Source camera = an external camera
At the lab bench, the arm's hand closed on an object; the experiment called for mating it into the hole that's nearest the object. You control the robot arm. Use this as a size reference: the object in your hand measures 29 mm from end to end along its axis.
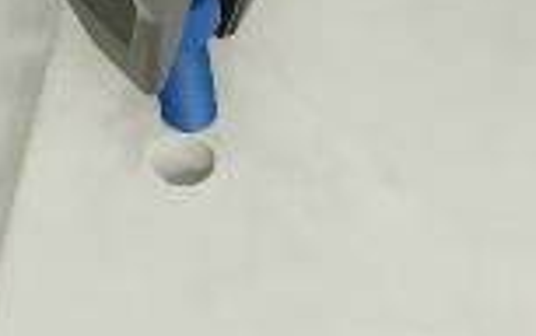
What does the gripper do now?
Tilt the object's rear end 6° to the right, pivoting on its lower end. Shift the object 0.1 cm to the left and 0.4 cm nearer to the camera. Then push it straight in.
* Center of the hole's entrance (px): (183, 160)
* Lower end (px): (189, 112)
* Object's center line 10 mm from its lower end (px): (182, 68)
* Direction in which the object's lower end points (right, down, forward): [0.19, 0.59, 0.79]
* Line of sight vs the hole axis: 36°
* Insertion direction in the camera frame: [0.08, 0.59, 0.80]
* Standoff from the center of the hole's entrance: 0.6 cm
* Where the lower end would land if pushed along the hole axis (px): (189, 138)
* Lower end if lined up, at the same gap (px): (183, 133)
